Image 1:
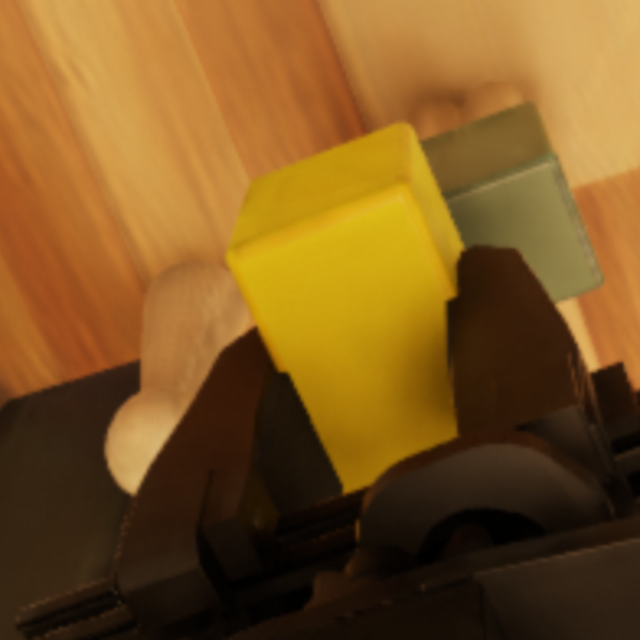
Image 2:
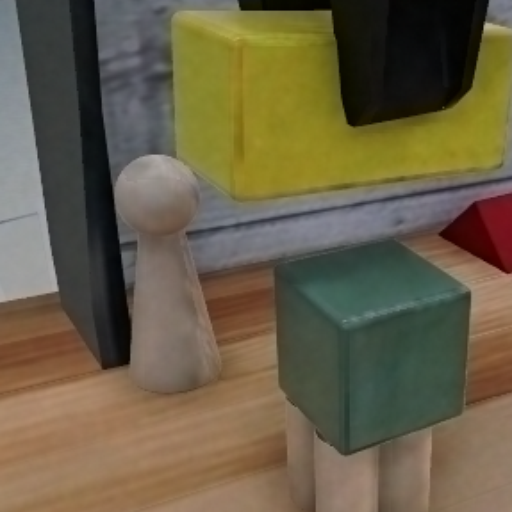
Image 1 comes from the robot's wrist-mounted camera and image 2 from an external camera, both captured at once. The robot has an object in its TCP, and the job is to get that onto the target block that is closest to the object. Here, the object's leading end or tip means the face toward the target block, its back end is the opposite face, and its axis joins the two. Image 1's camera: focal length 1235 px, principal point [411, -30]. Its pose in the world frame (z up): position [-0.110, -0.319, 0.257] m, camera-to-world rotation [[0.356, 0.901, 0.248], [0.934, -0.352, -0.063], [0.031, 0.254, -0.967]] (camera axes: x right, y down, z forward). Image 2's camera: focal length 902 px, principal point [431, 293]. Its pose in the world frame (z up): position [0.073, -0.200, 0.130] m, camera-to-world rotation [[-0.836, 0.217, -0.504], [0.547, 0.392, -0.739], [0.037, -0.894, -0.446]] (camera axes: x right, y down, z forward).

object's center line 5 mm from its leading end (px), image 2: [346, 142]
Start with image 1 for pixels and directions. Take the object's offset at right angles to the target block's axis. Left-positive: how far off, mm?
19.9 mm
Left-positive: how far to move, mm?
-19.9 mm
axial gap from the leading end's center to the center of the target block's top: 14.9 mm
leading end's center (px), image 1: [397, 305]
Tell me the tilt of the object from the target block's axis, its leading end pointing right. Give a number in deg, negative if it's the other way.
1
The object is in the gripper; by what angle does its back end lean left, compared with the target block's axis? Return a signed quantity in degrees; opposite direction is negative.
1
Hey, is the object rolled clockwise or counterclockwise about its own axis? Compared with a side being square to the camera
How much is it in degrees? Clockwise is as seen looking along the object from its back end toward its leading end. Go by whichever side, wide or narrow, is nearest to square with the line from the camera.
counterclockwise, 24°
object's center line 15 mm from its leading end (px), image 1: [396, 351]
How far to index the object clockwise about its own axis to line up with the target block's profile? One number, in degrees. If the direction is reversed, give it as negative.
1
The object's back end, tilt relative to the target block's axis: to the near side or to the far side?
near side
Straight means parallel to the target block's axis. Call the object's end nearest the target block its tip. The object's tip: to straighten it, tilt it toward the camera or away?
Toward, by 3°.
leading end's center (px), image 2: [345, 166]
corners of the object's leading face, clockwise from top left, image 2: [174, 162], [428, 137], [506, 171], [234, 206]
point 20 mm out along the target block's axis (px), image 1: [519, 308]
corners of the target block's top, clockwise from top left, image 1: [401, 210], [557, 153], [608, 289], [457, 343]
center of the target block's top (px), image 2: [370, 274]
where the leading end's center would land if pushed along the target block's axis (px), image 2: [346, 234]
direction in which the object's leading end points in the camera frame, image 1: [0.00, -0.21, 0.98]
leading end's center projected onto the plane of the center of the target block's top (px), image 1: [396, 262]
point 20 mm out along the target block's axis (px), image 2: [371, 174]
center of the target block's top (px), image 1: [506, 250]
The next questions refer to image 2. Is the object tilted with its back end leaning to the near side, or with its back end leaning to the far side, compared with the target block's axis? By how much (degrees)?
far side, 2°
